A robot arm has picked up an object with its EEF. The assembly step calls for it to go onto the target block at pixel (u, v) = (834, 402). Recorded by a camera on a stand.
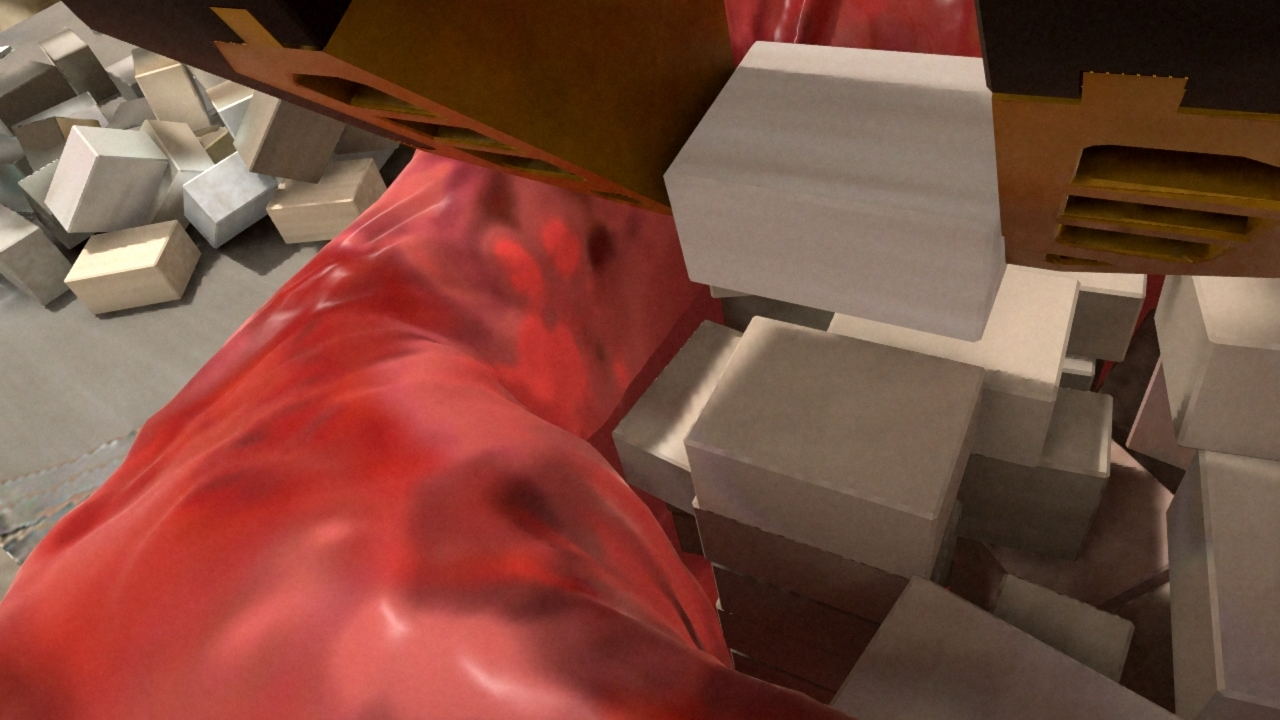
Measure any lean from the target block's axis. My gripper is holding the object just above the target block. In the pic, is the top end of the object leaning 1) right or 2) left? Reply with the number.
2
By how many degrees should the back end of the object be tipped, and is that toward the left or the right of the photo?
2.1°, toward the right.
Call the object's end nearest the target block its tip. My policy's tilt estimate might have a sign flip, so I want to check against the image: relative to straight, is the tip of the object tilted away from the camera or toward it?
The tip is tilted away from the camera.
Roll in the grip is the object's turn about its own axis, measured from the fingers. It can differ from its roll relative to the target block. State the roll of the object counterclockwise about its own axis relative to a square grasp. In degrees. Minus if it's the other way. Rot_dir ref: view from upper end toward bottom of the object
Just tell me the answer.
-1.2
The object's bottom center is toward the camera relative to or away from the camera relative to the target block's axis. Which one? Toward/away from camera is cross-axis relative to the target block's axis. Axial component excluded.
Away
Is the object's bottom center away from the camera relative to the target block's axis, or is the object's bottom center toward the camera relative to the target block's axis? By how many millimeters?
Away, 6.8 mm
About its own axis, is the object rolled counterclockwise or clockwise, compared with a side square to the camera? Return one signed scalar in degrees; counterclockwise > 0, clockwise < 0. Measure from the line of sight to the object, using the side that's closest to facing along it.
-20.0
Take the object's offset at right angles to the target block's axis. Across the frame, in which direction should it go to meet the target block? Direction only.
left
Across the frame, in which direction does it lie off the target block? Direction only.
right
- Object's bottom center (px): (859, 235)
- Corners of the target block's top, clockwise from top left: (753, 311), (989, 364), (937, 520), (679, 441)
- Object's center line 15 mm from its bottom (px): (856, 137)
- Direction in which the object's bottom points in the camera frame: [0.22, 0.62, 0.75]
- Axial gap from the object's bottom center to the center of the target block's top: 24.7 mm
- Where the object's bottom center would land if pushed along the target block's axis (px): (857, 367)
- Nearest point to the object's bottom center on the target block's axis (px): (832, 272)
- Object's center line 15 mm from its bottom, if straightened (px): (861, 131)
